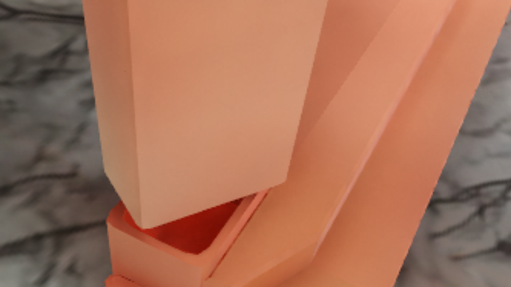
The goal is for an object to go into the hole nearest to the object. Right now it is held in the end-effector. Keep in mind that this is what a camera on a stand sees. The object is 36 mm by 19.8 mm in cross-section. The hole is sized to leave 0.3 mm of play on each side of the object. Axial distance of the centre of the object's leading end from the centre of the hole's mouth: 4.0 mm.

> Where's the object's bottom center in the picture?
(198, 173)
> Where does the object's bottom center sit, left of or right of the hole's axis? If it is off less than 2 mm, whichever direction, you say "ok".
ok
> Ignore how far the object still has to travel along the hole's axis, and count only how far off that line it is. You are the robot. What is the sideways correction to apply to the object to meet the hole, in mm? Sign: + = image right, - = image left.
+0.7 mm
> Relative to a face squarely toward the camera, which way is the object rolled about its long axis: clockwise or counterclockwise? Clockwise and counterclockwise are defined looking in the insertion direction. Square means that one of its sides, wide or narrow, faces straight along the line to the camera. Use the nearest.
Counterclockwise
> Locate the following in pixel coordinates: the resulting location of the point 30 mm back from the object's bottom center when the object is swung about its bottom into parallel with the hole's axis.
(206, 65)
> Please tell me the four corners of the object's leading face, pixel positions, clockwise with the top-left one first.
(100, 164), (246, 125), (288, 181), (140, 231)
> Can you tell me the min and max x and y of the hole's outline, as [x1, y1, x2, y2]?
[114, 121, 274, 261]
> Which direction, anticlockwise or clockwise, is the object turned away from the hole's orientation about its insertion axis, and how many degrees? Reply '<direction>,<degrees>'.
clockwise,33
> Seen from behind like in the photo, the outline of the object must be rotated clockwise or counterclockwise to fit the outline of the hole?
counterclockwise
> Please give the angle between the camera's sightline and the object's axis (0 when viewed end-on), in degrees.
42°
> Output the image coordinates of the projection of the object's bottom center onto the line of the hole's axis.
(201, 174)
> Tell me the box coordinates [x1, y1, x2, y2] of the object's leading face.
[100, 125, 288, 231]
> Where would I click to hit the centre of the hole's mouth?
(200, 185)
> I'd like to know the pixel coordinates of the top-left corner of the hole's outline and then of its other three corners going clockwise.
(201, 121), (274, 157), (200, 261), (114, 219)
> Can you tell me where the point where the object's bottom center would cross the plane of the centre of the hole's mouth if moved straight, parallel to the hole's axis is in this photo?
(197, 185)
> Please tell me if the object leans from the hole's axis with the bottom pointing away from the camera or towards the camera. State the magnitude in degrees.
Towards, 1°
